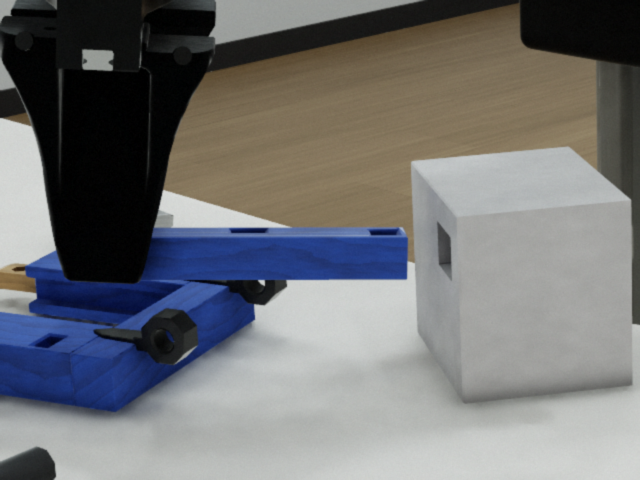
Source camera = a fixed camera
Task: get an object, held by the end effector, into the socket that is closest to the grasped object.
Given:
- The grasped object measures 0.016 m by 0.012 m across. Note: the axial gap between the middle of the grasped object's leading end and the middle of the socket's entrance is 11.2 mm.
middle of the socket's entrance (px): [444, 251]
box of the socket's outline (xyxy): [437, 220, 452, 282]
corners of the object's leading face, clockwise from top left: [403, 227], [408, 237], [407, 279], [402, 268]
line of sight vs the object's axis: 85°
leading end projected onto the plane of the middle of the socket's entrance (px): [444, 249]
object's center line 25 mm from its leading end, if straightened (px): [317, 261]
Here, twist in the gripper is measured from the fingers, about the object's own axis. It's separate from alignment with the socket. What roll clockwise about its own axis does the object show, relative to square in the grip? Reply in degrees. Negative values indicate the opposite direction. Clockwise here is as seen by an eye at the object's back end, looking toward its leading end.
-8
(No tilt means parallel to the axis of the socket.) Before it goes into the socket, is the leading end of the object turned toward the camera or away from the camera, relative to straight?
toward
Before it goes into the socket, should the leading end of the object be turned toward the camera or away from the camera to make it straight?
away
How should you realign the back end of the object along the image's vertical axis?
Tilt it down
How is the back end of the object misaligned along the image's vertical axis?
Tilted up
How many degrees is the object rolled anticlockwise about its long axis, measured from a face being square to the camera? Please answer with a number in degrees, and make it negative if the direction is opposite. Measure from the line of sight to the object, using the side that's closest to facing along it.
-11
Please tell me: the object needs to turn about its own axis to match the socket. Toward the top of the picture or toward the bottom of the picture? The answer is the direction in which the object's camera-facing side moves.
down
